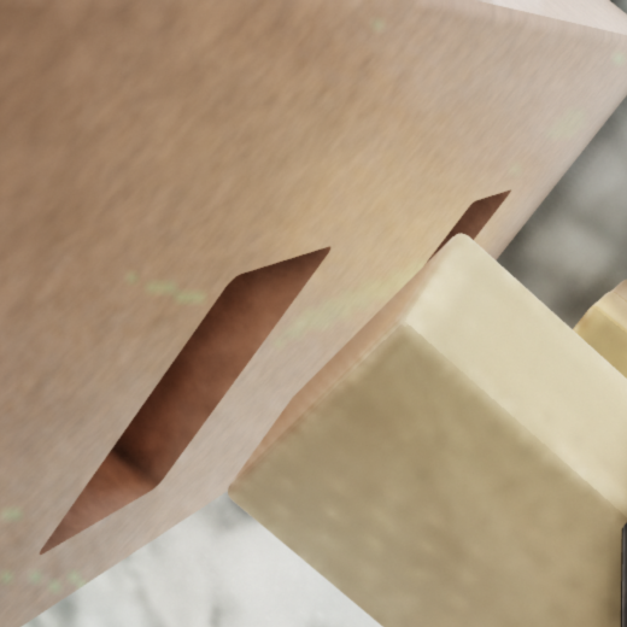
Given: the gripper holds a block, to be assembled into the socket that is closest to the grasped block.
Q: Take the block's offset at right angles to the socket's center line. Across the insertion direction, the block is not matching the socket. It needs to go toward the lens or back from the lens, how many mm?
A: Back from the lens, 4 mm.
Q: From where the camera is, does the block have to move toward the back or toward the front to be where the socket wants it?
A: back
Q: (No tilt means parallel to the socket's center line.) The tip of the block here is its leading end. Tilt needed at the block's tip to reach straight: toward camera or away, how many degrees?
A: Away, 14.2°
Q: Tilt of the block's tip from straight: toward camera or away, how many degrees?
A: Toward, 14.2°
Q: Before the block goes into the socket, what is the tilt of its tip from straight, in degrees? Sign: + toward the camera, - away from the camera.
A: +14.2°
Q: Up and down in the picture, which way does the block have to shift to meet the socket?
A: Down
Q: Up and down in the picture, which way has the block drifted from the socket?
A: Up
